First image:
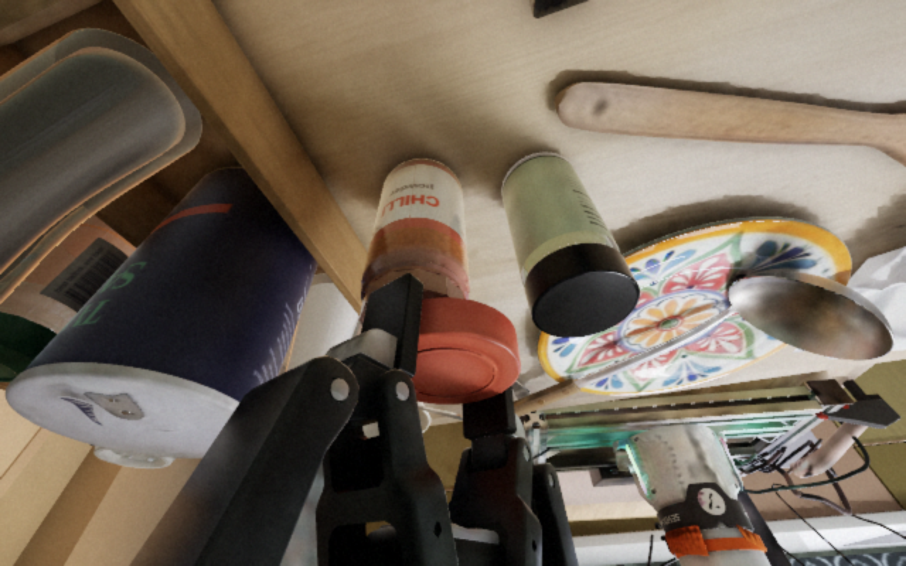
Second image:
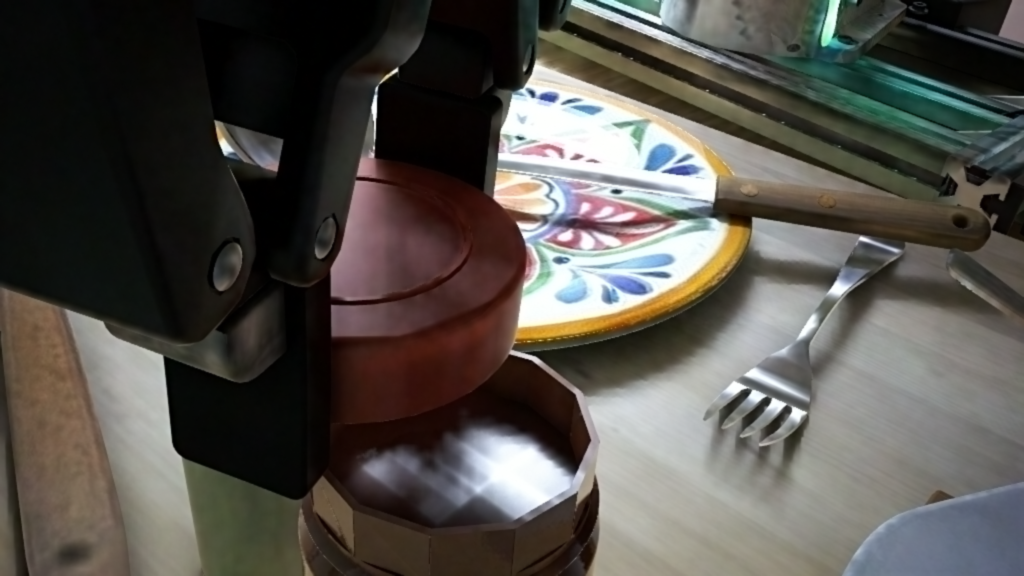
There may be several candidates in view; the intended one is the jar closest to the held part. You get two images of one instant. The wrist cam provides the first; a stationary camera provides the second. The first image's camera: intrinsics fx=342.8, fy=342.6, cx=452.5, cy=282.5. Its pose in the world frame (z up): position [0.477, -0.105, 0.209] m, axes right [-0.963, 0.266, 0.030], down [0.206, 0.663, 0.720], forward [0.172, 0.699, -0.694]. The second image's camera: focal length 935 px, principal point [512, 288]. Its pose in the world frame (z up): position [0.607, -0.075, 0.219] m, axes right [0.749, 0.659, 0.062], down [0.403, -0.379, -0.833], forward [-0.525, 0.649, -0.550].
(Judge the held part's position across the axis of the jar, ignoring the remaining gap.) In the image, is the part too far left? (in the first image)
No

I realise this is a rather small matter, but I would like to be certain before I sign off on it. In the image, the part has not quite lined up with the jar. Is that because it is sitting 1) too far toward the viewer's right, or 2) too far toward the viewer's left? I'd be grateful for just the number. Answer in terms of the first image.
1

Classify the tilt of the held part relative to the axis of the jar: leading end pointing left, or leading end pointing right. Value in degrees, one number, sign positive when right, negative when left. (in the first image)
2

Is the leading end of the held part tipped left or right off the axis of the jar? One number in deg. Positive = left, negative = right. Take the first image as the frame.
-2

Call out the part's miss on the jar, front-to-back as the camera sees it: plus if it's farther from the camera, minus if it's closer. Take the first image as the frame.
-12.3 mm

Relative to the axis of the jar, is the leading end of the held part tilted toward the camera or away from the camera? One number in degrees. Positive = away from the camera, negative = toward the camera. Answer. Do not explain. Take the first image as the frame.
-1

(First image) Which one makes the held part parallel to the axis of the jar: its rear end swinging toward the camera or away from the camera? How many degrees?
Toward, 1 deg

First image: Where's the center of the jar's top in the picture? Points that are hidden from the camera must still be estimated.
[413, 323]

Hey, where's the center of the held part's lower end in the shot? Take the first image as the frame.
[447, 341]

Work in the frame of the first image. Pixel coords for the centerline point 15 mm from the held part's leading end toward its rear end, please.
[446, 375]

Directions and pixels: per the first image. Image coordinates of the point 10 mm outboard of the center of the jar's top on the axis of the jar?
[412, 341]

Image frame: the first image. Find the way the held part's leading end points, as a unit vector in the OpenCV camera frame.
[0.00, -0.74, 0.68]

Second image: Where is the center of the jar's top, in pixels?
[453, 425]

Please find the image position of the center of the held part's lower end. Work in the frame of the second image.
[350, 310]

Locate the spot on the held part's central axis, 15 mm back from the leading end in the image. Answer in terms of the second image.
[350, 231]

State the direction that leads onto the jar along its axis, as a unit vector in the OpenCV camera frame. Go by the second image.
[-0.06, 0.83, 0.55]

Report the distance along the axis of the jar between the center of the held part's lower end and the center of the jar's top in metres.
0.0181 m

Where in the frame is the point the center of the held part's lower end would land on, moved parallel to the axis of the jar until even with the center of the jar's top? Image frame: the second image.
[353, 395]

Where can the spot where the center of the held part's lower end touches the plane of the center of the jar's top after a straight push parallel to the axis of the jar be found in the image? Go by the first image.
[446, 306]
